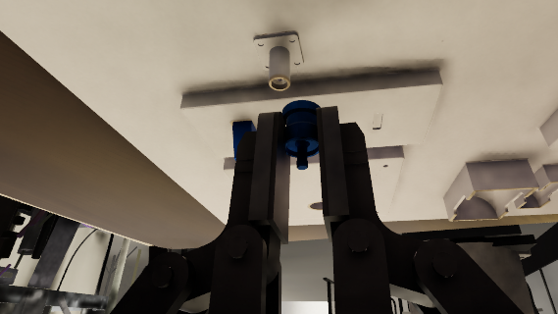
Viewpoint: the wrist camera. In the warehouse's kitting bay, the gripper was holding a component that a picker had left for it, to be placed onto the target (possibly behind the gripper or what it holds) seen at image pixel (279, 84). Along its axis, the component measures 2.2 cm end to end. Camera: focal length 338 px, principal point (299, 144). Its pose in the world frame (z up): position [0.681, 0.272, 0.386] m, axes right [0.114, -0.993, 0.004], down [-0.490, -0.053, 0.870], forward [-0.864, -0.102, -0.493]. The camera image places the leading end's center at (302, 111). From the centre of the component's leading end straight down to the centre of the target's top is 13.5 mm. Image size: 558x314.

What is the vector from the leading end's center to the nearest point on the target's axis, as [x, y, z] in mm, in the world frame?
[-2.7, 8.2, 0.0]
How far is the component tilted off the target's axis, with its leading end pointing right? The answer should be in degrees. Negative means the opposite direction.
0
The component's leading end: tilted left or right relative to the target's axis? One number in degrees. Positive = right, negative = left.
0
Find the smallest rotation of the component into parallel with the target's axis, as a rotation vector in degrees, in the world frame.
[0, -1, 0]
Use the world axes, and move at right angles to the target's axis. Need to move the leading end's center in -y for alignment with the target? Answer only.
no
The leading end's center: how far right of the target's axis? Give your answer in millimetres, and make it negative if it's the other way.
8
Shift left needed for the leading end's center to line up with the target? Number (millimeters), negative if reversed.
8
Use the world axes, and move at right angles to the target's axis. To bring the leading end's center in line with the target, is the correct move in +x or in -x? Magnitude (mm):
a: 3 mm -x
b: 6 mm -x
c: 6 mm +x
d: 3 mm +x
a
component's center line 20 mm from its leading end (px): (302, 162)
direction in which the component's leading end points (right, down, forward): [0.00, -0.87, 0.50]
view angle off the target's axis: 50 degrees
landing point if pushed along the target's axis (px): (301, 81)
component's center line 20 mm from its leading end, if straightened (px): (302, 162)
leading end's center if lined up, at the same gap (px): (278, 114)
